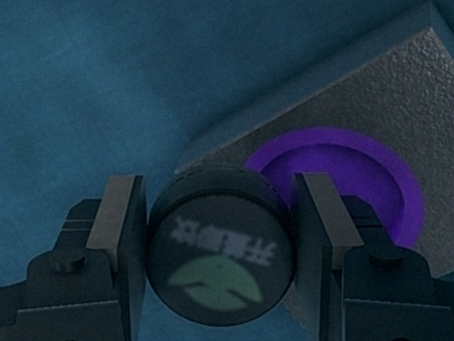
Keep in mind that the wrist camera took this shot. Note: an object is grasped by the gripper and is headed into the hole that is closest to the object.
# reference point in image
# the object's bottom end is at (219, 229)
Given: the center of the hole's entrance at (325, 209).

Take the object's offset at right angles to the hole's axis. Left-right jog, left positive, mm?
-20.9 mm

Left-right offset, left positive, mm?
20.9 mm

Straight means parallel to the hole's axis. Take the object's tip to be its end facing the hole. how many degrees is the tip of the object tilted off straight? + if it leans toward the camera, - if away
-13.8°

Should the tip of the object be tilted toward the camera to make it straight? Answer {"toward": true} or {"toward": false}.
{"toward": true}

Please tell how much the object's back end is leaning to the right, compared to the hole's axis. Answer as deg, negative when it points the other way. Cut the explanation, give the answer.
9.3

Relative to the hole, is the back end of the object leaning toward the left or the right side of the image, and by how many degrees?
Toward the right side, 9.3 degrees
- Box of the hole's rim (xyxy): [251, 143, 404, 269]
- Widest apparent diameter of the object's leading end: 144 px
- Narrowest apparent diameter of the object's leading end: 130 px
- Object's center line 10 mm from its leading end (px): (220, 250)
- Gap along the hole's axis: 0.0165 m
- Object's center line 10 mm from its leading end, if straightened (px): (209, 258)
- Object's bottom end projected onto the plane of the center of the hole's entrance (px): (234, 187)
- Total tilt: 16.6°
